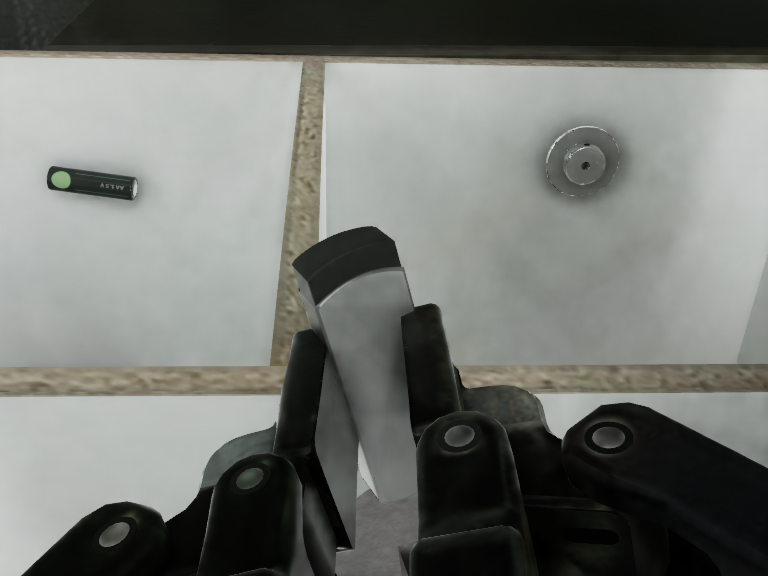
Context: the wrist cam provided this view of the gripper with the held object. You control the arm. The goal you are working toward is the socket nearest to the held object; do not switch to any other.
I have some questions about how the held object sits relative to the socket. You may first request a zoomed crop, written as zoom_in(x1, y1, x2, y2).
zoom_in(180, 106, 650, 576)
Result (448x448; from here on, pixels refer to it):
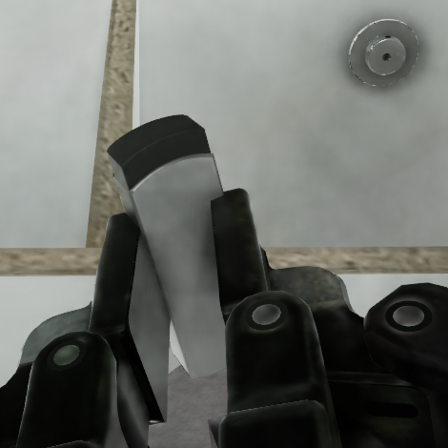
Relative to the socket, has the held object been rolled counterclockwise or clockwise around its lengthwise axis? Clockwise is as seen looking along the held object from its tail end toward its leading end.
Counterclockwise
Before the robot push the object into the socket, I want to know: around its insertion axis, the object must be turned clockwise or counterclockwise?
Clockwise
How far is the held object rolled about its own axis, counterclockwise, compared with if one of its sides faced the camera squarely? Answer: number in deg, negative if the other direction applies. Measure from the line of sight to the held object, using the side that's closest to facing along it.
15
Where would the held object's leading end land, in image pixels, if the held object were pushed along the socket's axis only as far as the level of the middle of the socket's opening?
[246, 436]
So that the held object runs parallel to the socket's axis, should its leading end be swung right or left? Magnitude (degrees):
1° right
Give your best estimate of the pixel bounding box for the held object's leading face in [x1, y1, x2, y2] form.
[180, 328, 261, 385]
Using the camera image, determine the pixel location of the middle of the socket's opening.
[251, 427]
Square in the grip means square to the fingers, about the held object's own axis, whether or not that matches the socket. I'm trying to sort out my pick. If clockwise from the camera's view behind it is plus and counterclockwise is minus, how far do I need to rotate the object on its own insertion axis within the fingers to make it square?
24°
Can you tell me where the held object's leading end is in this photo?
[220, 355]
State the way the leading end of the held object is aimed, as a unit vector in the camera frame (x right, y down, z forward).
[0.24, 0.84, 0.50]
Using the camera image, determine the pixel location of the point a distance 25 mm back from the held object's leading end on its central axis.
[192, 263]
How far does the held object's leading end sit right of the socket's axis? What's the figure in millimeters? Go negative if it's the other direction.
-1.6
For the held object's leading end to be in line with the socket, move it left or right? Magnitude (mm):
1.6 mm right
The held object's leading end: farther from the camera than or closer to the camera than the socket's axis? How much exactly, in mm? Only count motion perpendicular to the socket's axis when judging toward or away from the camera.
2.0 mm closer
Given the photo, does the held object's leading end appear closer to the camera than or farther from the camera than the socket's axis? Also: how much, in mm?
2.0 mm closer
